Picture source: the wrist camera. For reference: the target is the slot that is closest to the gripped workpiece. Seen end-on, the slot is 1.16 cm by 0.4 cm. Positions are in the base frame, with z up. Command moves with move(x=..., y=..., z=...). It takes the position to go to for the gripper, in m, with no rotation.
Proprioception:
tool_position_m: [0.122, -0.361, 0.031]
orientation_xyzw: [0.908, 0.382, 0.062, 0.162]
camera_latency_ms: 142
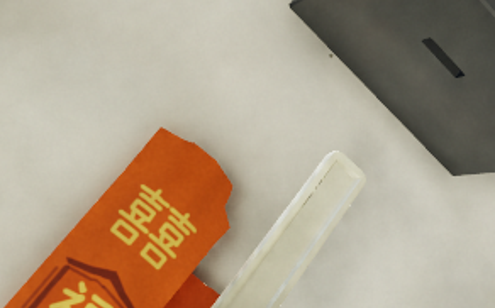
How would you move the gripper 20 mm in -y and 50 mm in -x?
move(x=0.072, y=-0.381, z=0.031)

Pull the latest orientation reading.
[0.908, 0.382, 0.062, 0.162]
